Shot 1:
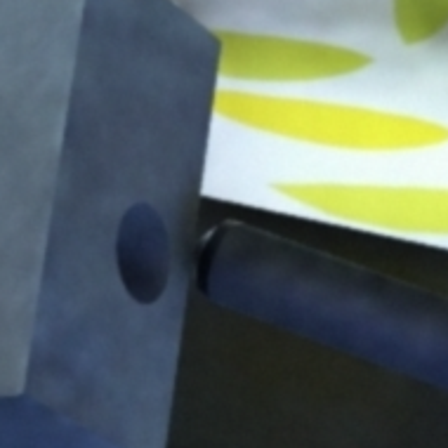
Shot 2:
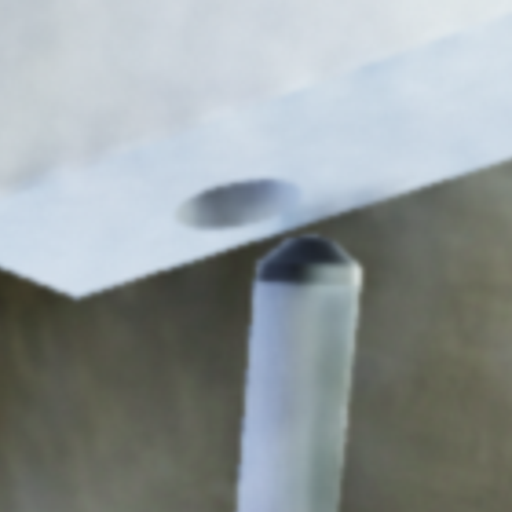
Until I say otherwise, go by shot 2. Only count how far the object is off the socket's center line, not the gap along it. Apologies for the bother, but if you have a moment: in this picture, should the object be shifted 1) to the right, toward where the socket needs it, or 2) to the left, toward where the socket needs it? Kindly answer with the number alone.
2
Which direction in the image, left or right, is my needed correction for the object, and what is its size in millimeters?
Left, 5 mm
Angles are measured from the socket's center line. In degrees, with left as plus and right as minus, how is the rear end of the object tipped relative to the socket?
+12°
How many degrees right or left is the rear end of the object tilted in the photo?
12° left.
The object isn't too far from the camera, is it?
Yes, it is.
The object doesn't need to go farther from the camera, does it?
No, it doesn't.
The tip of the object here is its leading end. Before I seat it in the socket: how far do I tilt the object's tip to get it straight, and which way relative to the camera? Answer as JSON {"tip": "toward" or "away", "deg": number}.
{"tip": "away", "deg": 19}
